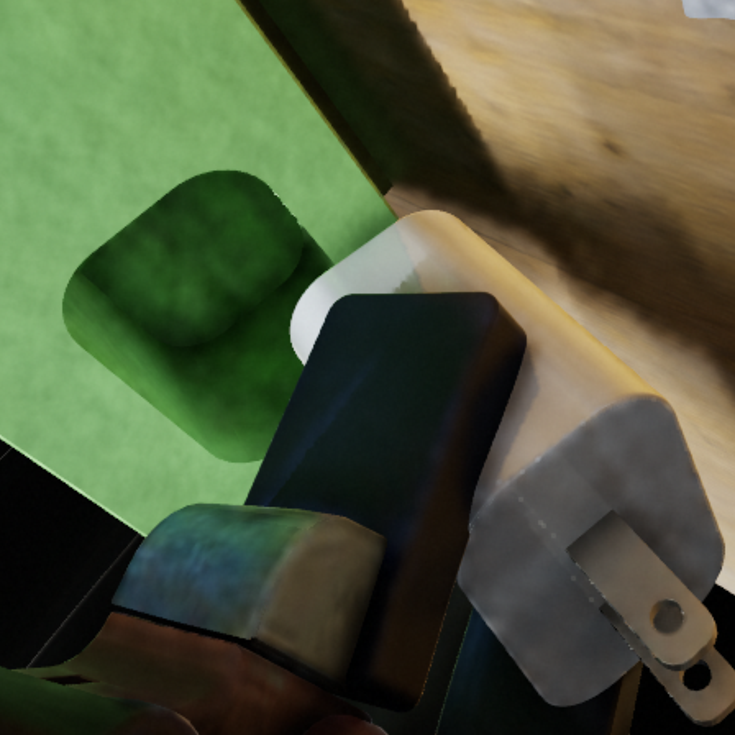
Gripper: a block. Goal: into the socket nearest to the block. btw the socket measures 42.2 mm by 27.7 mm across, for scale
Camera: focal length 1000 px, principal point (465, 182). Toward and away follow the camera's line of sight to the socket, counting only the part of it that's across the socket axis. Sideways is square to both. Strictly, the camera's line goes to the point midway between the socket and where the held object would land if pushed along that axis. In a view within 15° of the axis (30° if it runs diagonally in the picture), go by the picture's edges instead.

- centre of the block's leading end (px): (420, 350)
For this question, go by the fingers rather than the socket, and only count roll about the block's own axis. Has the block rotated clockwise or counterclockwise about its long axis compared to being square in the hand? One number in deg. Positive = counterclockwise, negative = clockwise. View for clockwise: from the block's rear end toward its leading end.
-9
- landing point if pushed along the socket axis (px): (409, 338)
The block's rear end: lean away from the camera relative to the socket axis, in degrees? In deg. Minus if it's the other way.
-1
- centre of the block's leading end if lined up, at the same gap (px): (249, 342)
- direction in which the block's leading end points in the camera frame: [-0.50, -0.40, 0.76]
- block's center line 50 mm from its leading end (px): (660, 623)
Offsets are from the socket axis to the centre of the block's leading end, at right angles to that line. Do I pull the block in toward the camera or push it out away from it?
Pull it in toward the camera, 19.4 mm.
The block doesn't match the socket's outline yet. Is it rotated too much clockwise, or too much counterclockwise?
It's rotated too much clockwise.
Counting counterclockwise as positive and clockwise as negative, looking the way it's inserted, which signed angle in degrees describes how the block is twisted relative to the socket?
-6°
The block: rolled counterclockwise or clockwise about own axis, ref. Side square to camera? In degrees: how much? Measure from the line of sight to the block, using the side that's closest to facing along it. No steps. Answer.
clockwise, 7 deg
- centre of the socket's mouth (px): (240, 328)
